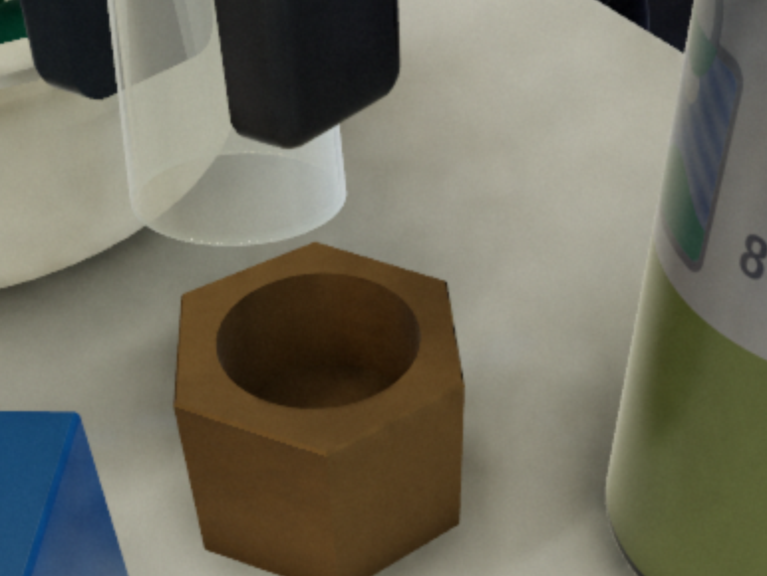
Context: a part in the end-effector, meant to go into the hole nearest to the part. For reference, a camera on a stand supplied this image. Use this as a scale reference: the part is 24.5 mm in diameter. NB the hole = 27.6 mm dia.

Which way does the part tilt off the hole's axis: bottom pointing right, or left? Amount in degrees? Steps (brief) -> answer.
Bottom at (241, 195)
10 mm back along its center line: (232, 117)
If it were straight, that would be at (231, 123)
The difference has a component of 1.4 px right
At about 9.2 px/mm, that's 1.4 / 9.2 = 0.2 mm
Its upper end leans asin(0.2 / 10) = 1° that way, so its bottom points left
So: left, 1°
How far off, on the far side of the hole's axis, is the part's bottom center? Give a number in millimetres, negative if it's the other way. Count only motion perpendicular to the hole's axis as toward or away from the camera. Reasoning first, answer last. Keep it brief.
Bottom at (241, 195), hole at (320, 336)
Gap along the axis ≈ 27.0 mm
Pushed straight in, it lands at (262, 357)
Its miss has a component of 15.3 px toward the camera
Scale that way ≈ 4.98 px/mm
Offset = 15.3 / 4.98 = 3.1 mm
So: -3.1
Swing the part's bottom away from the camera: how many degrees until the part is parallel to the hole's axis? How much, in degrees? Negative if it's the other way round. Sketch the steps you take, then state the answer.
If it were straight, the part would be seen about 54° from end-on
It's seen about 63° from end-on
Its upper end leans 63 - 54 = 9° away from the camera, so its bottom points toward the camera
So: +9
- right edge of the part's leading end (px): (345, 190)
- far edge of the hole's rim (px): (311, 273)
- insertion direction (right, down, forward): [-0.12, 0.72, 0.69]
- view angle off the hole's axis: 47°
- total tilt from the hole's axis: 9°
